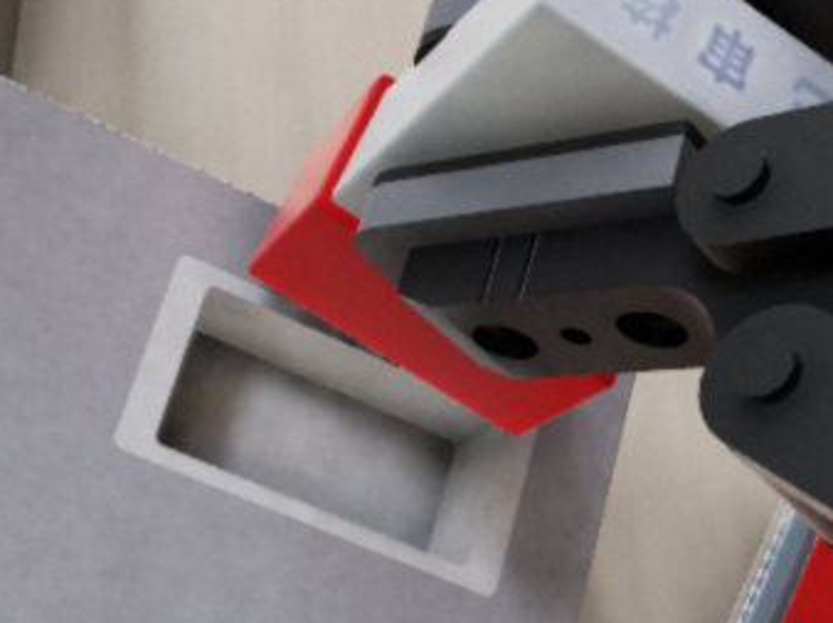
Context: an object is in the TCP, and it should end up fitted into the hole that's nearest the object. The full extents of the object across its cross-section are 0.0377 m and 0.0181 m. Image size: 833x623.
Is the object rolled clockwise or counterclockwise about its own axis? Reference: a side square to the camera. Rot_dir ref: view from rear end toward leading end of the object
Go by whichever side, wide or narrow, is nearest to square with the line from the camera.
counterclockwise

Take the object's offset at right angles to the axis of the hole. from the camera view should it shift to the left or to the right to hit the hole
to the left

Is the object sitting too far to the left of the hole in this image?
No

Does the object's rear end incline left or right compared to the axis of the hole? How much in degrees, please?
left, 1 deg

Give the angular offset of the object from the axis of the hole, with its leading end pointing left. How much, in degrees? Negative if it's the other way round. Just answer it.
-1

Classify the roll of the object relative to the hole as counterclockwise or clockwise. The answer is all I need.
clockwise

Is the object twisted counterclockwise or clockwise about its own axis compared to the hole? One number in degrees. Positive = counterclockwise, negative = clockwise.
-9

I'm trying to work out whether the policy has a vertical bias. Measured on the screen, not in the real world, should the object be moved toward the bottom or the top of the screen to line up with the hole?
Bottom

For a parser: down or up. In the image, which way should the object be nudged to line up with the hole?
down

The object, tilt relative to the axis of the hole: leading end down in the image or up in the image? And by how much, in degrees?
down, 1 deg

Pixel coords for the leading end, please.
[414, 296]

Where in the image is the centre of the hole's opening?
[339, 428]

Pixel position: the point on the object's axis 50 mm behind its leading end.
[633, 123]

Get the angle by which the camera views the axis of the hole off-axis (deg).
27 deg

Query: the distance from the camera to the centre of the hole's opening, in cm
20.2 cm

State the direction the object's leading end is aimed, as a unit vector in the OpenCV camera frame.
[-0.43, 0.27, 0.86]

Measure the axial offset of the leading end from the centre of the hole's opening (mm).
4 mm

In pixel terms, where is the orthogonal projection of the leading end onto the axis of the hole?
[353, 419]

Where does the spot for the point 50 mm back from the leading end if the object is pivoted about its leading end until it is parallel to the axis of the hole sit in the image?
[639, 130]

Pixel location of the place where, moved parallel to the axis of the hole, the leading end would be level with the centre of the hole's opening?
[400, 306]
